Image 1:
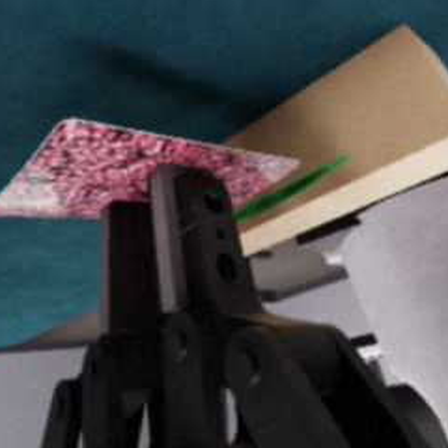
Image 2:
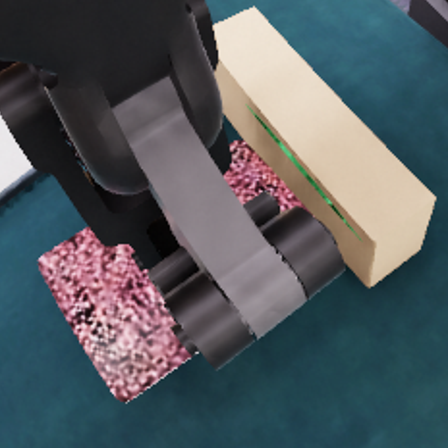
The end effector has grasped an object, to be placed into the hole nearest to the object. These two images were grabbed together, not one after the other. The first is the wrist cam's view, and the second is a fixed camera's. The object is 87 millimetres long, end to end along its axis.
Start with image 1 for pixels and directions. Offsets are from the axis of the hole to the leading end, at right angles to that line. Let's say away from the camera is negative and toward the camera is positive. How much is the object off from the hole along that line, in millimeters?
-5.0 mm
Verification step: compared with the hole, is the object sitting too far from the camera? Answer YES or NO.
YES
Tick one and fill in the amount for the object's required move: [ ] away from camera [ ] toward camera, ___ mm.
Toward camera, 5.0 mm
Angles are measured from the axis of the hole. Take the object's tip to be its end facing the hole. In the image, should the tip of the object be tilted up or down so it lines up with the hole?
down
